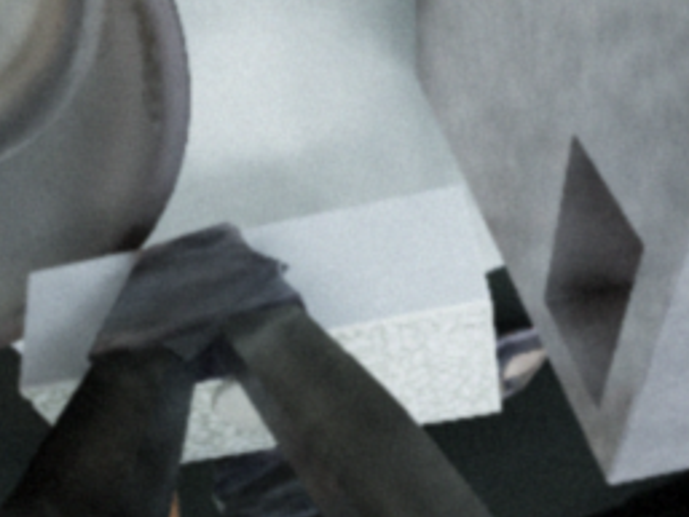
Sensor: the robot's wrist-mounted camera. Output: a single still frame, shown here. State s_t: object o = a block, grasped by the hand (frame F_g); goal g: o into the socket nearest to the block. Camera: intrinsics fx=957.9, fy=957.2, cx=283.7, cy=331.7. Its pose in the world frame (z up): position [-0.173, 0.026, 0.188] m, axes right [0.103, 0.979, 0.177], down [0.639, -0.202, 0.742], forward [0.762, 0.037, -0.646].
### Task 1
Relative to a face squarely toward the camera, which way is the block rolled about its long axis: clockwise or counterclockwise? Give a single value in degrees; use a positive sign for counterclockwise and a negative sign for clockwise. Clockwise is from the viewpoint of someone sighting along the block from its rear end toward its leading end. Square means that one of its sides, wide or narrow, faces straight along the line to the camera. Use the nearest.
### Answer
34
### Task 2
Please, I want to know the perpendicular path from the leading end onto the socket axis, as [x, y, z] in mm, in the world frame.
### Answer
[-12.4, 0.2, 9.4]
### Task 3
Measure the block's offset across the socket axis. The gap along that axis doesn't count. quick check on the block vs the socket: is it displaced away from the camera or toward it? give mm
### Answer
away from the camera, 15.5 mm
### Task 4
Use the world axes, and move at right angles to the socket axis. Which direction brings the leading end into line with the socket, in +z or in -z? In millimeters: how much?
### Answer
+z, 9.4 mm
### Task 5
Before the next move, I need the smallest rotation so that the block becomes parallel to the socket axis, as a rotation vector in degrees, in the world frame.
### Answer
[-7, 0, -9]
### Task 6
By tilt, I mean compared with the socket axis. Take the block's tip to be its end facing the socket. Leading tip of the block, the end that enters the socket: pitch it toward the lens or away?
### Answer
Away
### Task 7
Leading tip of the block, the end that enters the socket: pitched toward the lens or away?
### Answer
Toward the lens
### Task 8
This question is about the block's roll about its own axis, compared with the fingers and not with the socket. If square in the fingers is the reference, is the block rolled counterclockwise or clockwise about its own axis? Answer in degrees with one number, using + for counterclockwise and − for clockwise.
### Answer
-7
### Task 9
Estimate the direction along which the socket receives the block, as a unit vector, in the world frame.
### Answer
[0.02, 1.00, 0.00]
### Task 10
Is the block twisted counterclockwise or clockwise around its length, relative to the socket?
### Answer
Clockwise
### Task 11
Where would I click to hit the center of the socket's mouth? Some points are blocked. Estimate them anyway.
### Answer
[586, 277]
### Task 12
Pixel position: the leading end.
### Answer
[482, 302]
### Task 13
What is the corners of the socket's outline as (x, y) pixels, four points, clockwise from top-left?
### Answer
[573, 131], [644, 246], [598, 411], [543, 300]
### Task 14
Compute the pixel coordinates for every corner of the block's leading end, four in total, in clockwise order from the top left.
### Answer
[461, 180], [492, 300], [501, 412], [475, 303]
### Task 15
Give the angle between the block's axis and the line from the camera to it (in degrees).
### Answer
86°
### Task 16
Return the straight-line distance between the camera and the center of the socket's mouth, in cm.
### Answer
14.6 cm
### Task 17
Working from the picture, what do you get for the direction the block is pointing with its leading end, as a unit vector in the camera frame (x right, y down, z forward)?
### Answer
[0.97, -0.19, -0.14]
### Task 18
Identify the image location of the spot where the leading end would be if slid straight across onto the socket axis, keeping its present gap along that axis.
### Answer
[509, 292]
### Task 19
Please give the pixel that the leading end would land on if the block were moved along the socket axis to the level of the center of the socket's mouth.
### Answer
[552, 288]
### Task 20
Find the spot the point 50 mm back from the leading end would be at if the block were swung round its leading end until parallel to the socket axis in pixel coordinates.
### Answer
[174, 362]
